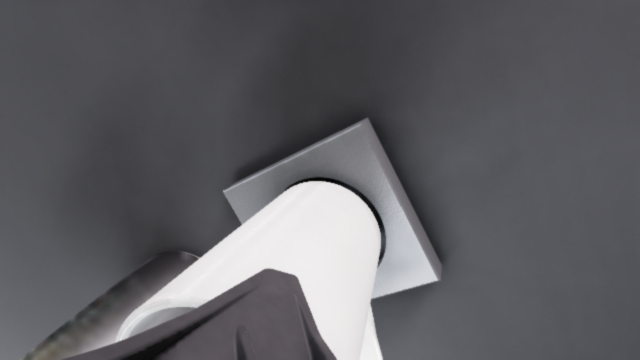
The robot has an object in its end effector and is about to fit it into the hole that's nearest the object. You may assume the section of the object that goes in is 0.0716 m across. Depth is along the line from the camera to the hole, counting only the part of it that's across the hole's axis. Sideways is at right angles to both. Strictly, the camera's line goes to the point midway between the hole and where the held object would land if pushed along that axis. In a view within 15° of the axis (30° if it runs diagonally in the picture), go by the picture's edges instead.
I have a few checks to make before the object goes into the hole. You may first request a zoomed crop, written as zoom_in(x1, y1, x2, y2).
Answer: zoom_in(210, 80, 460, 330)
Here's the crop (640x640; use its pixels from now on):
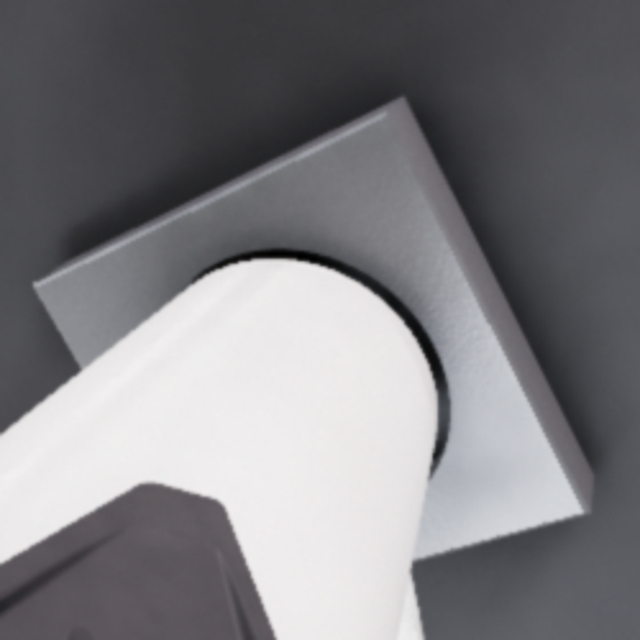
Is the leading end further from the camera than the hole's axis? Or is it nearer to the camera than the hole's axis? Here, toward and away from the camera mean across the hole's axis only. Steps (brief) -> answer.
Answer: Leading end at (291, 393), hole at (294, 396)
Gap along the axis ≈ 5.2 mm
Pushed straight in, it lands at (298, 384)
Its miss has a component of 12.0 px nearer to the camera
Scale that way ≈ 3.51 px/mm
Offset = 12.0 / 3.51 = 3.4 mm
Answer: Nearer
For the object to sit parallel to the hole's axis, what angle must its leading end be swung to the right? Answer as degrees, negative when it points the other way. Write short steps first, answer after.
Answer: Leading end at (291, 393)
30 mm back along its center line: (252, 458)
If it were straight, that would be at (249, 456)
The difference has a component of 3.7 px to the right
At about 4.74 px/mm, that's 3.7 / 4.74 = 0.8 mm
Its back end leans asin(0.8 / 30) = 2° that way, so its leading end points to the left
Answer: 2
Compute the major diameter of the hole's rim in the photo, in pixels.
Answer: 313
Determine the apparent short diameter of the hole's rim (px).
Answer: 264
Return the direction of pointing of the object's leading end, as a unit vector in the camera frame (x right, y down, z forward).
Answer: [0.29, -0.34, 0.89]
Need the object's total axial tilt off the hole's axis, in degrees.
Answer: 1
